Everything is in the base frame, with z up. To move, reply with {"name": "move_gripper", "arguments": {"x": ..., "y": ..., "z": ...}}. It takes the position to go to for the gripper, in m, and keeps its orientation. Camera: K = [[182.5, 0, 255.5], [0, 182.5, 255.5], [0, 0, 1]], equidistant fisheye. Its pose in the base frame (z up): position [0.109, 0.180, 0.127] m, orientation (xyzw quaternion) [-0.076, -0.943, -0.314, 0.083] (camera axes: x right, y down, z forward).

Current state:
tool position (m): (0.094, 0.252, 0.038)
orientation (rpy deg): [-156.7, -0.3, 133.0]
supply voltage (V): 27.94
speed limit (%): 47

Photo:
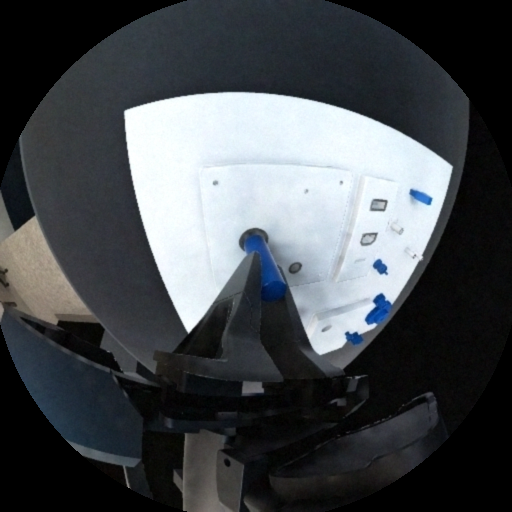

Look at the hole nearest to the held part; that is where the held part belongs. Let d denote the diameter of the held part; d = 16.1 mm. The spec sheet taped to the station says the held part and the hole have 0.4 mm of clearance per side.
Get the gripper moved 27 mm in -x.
{"name": "move_gripper", "arguments": {"x": 0.067, "y": 0.252, "z": 0.038}}
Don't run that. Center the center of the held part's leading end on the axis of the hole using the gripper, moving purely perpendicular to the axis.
{"name": "move_gripper", "arguments": {"x": 0.094, "y": 0.250, "z": 0.038}}
